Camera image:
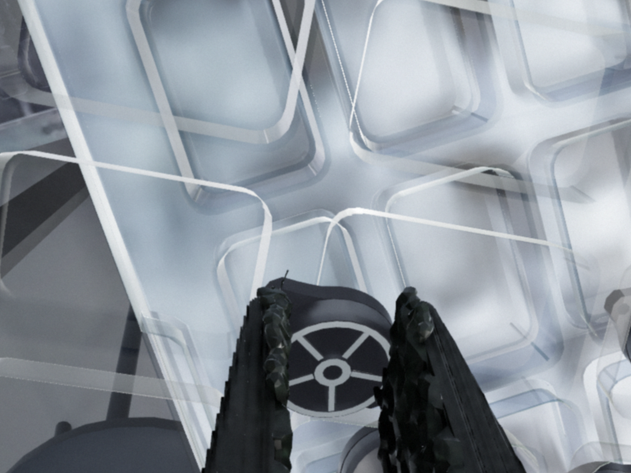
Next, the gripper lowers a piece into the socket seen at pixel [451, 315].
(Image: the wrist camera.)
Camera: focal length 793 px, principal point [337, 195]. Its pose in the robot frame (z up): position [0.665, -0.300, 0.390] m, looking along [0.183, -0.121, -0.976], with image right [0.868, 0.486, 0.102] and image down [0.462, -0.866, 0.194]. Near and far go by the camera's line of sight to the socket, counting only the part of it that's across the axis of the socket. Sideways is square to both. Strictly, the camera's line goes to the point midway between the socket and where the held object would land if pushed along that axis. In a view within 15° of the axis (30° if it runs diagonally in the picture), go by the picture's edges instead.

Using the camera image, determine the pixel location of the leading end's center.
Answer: [327, 339]
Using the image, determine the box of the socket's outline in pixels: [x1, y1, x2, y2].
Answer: [298, 207, 602, 414]
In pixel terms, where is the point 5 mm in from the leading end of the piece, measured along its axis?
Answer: [331, 364]
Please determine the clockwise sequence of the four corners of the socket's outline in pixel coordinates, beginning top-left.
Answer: [332, 207], [602, 254], [560, 414], [298, 376]
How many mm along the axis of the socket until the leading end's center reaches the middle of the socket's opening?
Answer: 5.9 mm
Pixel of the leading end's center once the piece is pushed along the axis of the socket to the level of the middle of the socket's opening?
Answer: [324, 325]
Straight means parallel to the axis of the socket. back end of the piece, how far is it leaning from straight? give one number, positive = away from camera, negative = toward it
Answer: +19°
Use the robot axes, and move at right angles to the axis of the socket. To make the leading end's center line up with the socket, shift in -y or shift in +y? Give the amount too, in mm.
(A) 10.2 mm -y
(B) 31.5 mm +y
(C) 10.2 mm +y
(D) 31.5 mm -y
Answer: C
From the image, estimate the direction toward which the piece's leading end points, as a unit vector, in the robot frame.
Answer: [-0.18, 0.29, -0.94]
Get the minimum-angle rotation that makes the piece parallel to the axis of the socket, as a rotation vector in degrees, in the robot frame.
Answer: [-17, -11, 0]
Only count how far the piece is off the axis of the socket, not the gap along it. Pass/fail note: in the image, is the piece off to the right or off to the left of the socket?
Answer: Off to the left
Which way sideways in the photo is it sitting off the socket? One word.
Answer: left
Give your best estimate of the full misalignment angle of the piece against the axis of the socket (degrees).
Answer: 20
